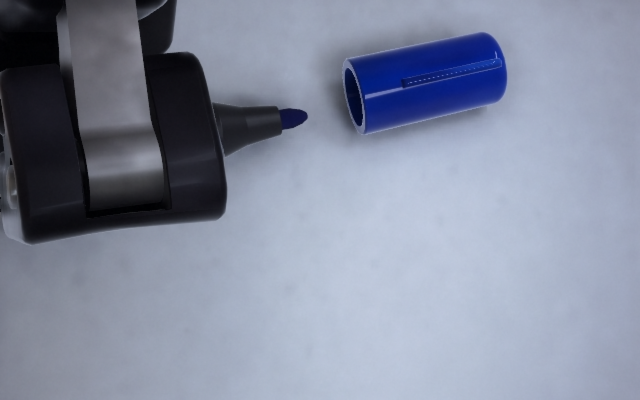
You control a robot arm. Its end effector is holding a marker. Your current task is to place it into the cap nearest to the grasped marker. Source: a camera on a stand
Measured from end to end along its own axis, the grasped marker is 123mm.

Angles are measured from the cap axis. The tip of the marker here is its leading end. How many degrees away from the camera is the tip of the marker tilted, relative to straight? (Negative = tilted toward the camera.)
4°
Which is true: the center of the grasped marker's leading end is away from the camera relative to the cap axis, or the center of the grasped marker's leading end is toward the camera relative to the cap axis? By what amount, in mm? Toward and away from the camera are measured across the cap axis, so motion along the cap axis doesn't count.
away, 1.6 mm
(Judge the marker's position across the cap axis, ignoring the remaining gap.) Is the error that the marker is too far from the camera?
Yes
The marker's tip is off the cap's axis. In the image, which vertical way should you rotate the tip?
Up
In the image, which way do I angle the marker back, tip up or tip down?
Tip up
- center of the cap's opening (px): (353, 97)
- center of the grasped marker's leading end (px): (307, 115)
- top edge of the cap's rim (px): (347, 67)
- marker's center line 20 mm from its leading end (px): (221, 129)
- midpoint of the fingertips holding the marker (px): (50, 176)
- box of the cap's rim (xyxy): [344, 67, 362, 126]
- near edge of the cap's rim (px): (360, 95)
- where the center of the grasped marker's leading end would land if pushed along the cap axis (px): (353, 105)
